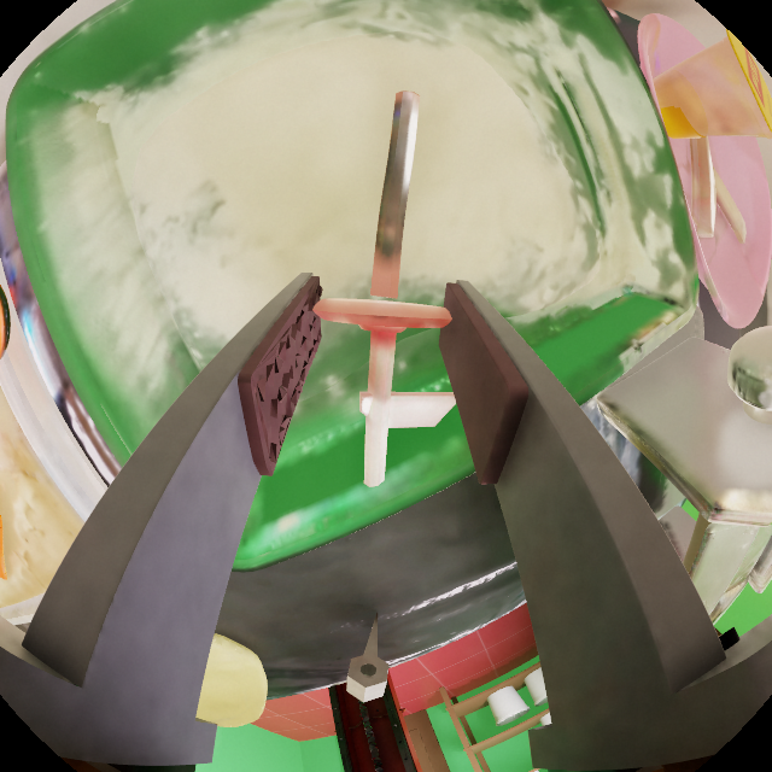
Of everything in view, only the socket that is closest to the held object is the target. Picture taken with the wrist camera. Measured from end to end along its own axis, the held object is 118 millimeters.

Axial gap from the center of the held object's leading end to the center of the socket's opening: 117.6 mm
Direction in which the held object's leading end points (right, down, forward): [-0.08, 0.96, 0.28]
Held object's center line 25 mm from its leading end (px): (379, 410)
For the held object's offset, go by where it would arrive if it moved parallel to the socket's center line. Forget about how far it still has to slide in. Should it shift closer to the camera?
Yes
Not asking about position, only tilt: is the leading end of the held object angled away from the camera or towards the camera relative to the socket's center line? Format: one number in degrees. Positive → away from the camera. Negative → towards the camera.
1
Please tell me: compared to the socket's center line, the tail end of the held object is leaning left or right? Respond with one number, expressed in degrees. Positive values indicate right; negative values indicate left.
-1
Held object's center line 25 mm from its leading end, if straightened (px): (380, 409)
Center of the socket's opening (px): (368, 669)
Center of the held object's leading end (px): (374, 482)
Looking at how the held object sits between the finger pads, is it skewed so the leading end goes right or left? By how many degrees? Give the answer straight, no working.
1 degree left
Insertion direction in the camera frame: [-0.09, 0.96, 0.26]
